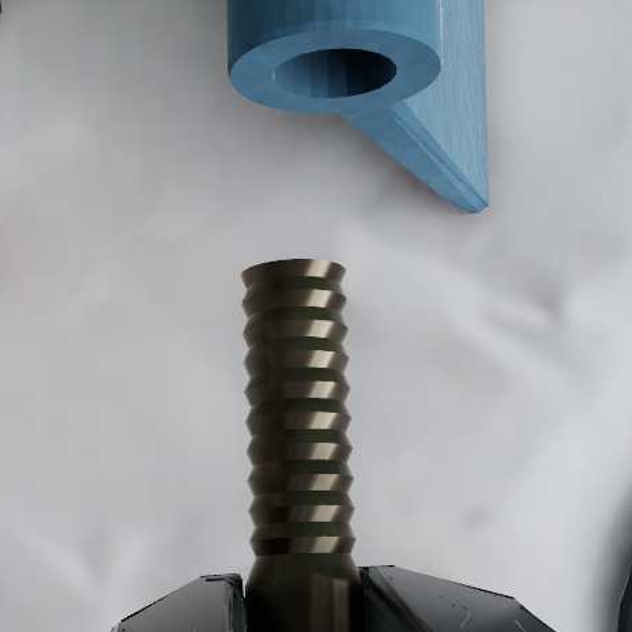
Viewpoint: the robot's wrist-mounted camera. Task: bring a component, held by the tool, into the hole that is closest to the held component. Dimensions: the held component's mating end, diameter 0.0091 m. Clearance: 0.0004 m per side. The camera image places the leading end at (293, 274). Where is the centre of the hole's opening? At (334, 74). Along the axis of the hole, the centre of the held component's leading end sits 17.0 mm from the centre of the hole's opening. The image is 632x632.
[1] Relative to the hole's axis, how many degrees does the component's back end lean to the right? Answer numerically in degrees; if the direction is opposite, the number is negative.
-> 1
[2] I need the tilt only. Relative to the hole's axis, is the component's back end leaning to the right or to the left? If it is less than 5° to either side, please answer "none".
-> none
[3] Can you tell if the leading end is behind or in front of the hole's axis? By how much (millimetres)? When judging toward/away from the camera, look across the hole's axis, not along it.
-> in front, 2.7 mm
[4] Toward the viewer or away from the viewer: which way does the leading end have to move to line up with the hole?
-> away
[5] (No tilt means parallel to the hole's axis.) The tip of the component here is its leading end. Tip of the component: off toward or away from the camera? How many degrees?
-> Away, 2°
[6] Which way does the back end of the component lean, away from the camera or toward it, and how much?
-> Toward the camera, 2 degrees.
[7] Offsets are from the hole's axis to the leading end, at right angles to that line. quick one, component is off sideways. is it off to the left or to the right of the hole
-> to the left
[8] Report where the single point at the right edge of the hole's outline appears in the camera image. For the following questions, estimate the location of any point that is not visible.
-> (397, 71)
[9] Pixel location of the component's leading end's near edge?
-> (291, 258)
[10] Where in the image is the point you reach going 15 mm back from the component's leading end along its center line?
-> (299, 462)
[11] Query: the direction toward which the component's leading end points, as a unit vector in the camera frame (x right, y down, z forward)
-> [-0.03, -1.00, 0.08]
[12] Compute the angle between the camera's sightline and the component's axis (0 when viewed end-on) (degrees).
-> 74°
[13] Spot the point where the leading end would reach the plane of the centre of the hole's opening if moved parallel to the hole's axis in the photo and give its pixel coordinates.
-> (289, 63)
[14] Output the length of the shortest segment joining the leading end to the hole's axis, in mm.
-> 4.5 mm
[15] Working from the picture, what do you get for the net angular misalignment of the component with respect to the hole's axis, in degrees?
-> 2°
